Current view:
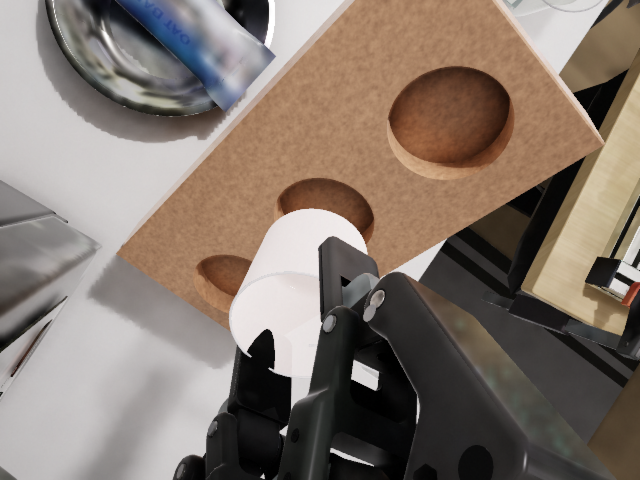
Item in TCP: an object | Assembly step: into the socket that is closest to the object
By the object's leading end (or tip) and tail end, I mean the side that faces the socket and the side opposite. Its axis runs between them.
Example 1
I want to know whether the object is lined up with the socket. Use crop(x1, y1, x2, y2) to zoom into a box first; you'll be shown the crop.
crop(150, 130, 470, 450)
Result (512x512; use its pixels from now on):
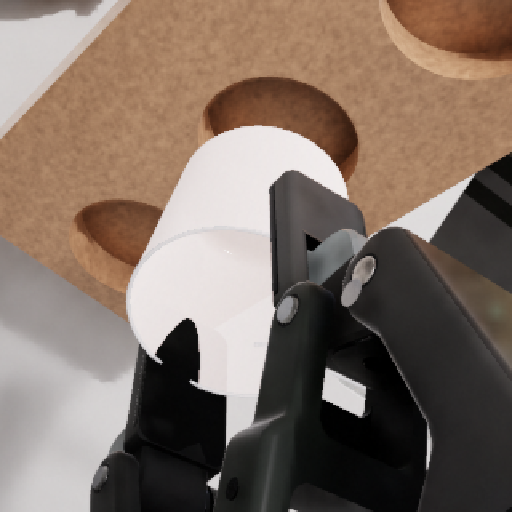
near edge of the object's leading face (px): [281, 126]
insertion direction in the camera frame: [0.16, -0.64, 0.76]
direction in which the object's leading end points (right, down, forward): [0.12, -0.53, 0.84]
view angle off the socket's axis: 39 degrees
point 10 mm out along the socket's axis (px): [271, 167]
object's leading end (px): [264, 195]
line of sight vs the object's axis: 34 degrees

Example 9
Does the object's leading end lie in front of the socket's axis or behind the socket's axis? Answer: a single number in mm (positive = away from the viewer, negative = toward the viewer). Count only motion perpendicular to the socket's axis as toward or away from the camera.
0
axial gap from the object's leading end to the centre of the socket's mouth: 22 mm
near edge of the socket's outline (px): [294, 79]

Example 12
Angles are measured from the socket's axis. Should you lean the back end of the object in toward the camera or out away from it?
away

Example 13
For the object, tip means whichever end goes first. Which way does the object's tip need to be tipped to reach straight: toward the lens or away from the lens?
Toward the lens, by 8°.
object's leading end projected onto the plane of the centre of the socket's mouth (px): [277, 144]
